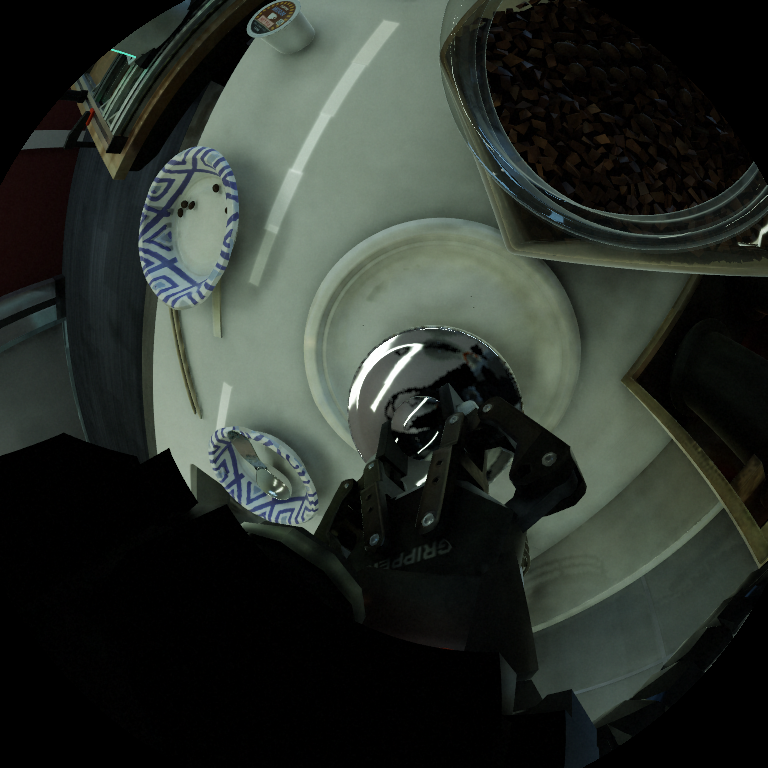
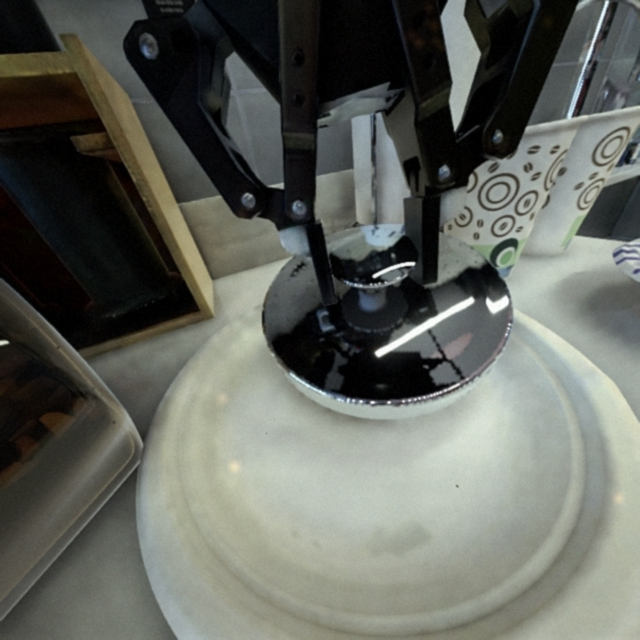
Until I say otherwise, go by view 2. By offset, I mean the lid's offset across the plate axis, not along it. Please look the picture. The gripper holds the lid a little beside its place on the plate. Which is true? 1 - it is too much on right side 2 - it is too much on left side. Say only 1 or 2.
1
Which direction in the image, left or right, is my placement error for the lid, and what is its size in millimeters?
Right, 15 mm
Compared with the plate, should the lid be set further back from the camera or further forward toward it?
Further forward
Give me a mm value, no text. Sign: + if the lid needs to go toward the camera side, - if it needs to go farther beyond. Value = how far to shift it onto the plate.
21
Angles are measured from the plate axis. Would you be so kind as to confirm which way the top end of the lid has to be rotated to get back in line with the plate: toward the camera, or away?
Away
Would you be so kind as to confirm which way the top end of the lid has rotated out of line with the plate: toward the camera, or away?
Toward
